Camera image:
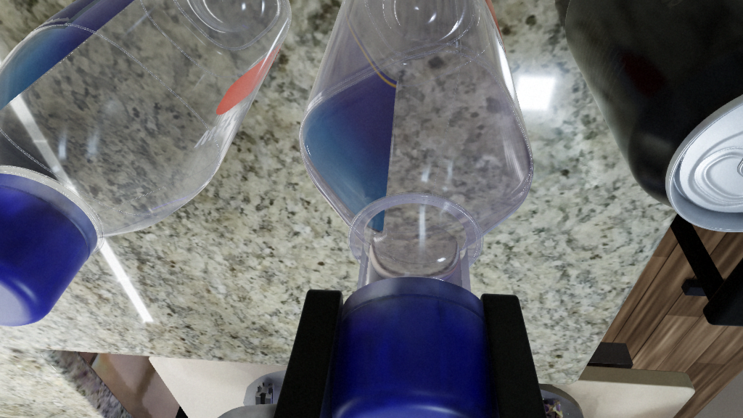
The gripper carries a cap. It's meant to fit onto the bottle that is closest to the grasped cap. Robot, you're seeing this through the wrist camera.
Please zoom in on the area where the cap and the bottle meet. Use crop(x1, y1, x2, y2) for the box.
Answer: crop(290, 148, 560, 418)
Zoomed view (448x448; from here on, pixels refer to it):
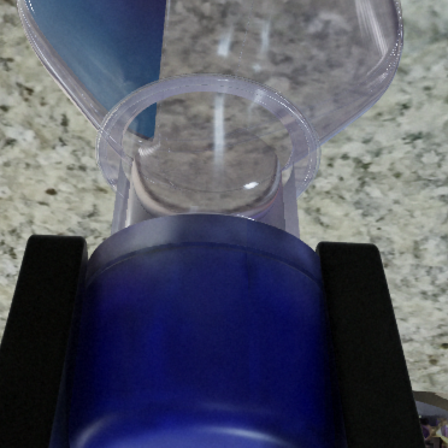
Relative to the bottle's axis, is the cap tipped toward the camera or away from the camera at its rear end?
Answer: away
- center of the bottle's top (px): (203,267)
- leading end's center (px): (205,281)
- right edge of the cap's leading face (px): (327,285)
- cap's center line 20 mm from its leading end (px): (202,441)
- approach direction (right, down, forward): [0.08, -0.69, 0.72]
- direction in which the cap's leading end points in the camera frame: [0.08, -0.73, 0.68]
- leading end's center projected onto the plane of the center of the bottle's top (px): (205,265)
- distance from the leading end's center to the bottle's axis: 0.5 mm
